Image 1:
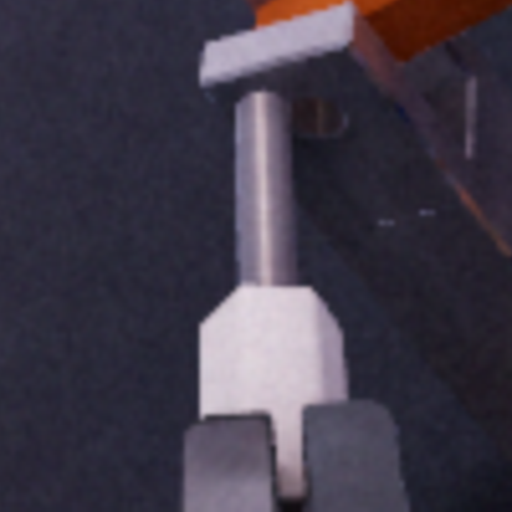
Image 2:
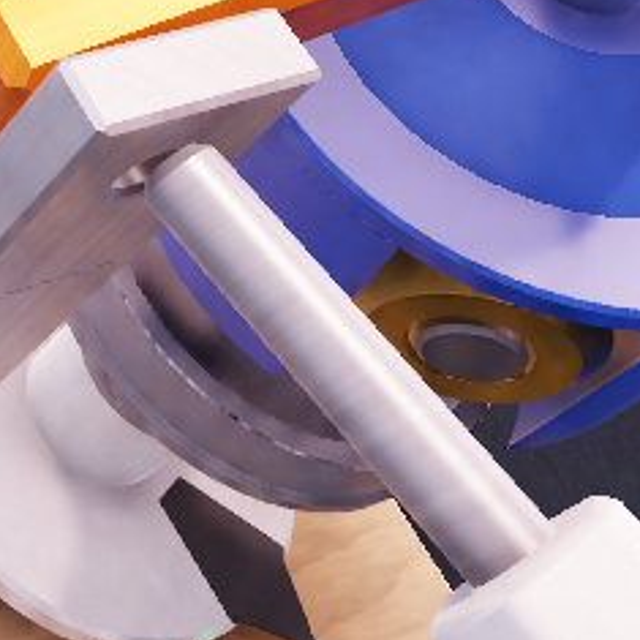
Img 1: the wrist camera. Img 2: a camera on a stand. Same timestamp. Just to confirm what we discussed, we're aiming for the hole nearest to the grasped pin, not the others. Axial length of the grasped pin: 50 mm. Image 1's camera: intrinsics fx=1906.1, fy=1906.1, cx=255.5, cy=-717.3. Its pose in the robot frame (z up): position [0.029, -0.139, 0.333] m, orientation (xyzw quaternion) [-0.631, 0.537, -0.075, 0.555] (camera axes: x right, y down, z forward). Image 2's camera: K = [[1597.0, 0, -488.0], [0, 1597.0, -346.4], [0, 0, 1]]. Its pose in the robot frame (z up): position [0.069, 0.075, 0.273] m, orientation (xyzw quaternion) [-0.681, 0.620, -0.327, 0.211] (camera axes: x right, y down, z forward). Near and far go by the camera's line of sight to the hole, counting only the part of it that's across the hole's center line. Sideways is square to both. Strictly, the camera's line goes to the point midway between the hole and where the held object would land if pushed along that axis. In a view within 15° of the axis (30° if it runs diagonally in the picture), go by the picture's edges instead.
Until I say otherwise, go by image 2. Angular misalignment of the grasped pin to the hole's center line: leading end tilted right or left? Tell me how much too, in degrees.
10 degrees left
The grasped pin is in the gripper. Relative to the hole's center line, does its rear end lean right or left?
right
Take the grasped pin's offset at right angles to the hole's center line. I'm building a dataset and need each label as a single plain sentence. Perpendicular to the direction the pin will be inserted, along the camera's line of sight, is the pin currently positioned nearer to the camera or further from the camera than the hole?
It is positioned nearer to the camera.
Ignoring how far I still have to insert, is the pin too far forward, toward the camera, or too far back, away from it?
It's too far forward.
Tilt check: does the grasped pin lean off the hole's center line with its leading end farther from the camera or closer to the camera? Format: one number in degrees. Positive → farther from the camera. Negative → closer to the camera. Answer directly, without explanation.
-6
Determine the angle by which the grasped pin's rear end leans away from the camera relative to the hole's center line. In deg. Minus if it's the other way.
6
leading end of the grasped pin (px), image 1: (261, 105)
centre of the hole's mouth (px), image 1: (314, 117)
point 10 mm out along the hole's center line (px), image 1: (304, 197)
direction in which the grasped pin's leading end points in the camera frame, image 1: [-0.03, -0.39, 0.92]
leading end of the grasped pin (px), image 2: (169, 162)
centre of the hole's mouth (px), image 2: (152, 169)
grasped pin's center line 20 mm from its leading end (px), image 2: (404, 432)
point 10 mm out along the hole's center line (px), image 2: (233, 301)
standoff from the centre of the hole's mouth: 1.8 mm
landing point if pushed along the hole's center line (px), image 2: (154, 139)
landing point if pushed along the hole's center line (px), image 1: (263, 91)
